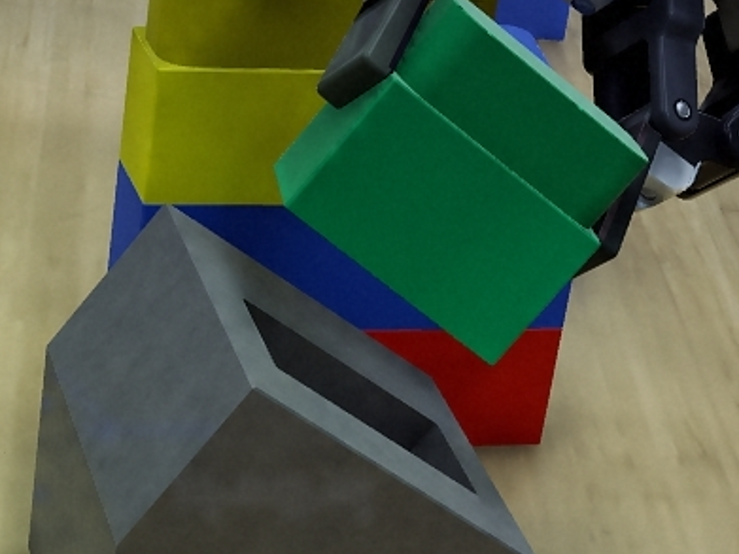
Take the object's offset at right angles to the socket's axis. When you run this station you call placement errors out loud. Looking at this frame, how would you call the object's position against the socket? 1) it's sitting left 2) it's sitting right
1
